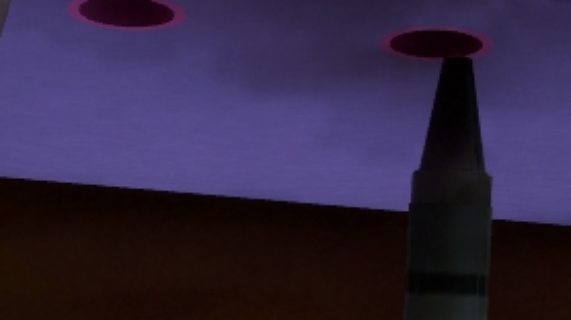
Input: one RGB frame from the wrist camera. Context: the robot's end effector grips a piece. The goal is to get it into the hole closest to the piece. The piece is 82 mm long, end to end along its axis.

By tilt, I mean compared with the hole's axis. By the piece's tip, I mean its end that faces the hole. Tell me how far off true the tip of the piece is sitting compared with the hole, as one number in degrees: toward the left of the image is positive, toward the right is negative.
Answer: -2°
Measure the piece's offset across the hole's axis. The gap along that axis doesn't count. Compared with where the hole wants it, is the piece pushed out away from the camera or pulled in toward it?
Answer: Pushed out
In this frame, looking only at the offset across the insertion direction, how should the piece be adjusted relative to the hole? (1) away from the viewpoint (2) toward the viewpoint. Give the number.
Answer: 2
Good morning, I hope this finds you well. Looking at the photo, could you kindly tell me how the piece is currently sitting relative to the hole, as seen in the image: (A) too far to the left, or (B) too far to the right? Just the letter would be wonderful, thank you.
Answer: B
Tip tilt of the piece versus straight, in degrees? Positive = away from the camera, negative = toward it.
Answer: -5°
